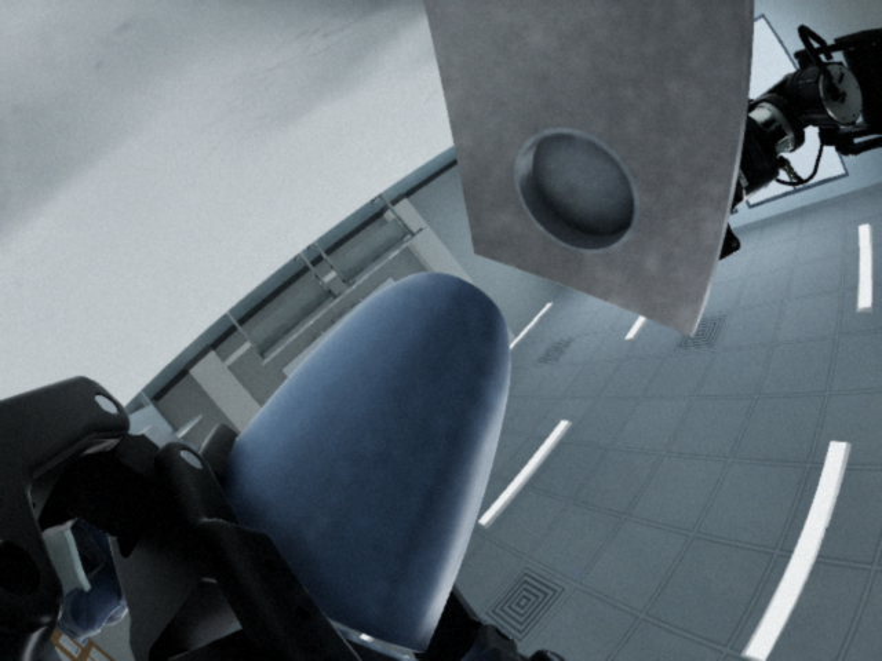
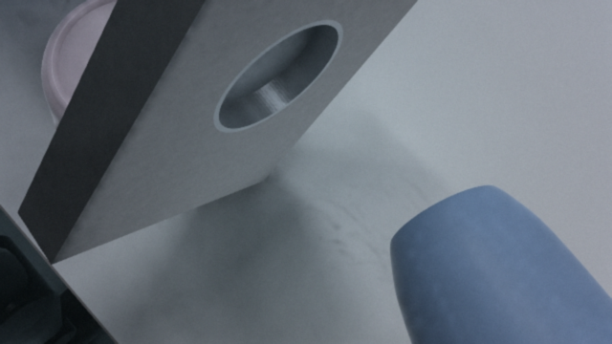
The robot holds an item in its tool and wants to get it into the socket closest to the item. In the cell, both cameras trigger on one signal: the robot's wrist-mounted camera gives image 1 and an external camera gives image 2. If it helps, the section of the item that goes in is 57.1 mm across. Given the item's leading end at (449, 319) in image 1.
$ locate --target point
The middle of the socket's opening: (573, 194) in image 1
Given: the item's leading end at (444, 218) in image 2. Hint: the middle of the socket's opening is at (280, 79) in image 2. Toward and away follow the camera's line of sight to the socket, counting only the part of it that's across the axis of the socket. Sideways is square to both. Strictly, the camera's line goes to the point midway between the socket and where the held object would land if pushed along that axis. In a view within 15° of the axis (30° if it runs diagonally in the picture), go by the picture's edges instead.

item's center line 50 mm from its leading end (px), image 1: (390, 426)
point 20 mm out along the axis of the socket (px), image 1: (553, 213)
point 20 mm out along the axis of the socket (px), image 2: (309, 115)
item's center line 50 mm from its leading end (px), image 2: (514, 339)
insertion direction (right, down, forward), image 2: [-0.61, -0.77, 0.22]
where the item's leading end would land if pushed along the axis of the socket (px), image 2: (307, 56)
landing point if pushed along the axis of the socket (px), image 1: (559, 212)
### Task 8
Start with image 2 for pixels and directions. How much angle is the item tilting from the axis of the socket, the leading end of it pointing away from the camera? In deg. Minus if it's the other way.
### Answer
15
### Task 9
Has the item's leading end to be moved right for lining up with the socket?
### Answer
no
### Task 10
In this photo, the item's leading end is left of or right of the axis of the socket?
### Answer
right
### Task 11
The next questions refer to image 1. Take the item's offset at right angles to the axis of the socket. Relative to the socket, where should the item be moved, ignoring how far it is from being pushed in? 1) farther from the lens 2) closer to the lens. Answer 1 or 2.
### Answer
2
